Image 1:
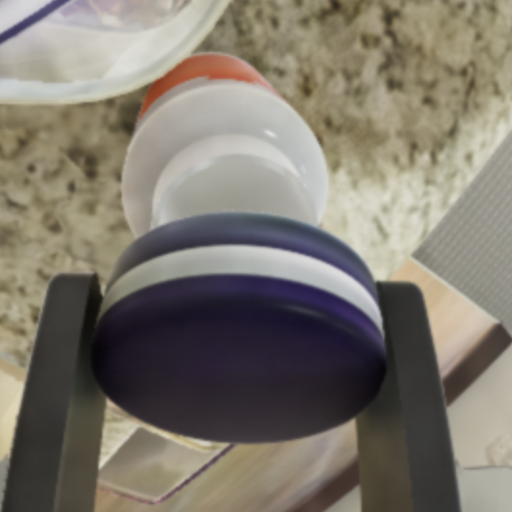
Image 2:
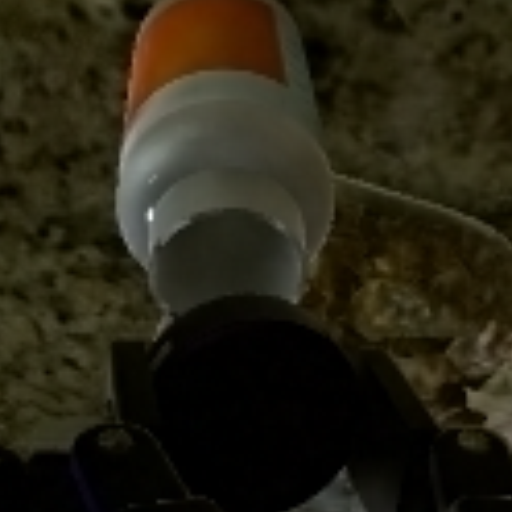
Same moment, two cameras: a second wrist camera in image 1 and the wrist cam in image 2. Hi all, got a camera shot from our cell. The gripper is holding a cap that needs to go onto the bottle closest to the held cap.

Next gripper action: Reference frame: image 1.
Swing the cap's tail end 12° to the right and 19° toward the viewer, pivoting on its leading end. Shift the cap 1.5 mm to the right and 3.4 mm away from the viewer. Then push it straight on.
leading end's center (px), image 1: (241, 305)
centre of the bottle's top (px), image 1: (235, 234)
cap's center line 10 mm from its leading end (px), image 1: (238, 363)
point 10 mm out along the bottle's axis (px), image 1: (240, 258)
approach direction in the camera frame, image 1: [-0.05, -0.39, 0.92]
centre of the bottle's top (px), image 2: (228, 275)
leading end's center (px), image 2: (239, 392)
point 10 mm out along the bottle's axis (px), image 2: (228, 307)
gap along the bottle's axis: 30.3 mm
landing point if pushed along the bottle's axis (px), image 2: (236, 286)
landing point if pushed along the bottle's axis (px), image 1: (224, 221)
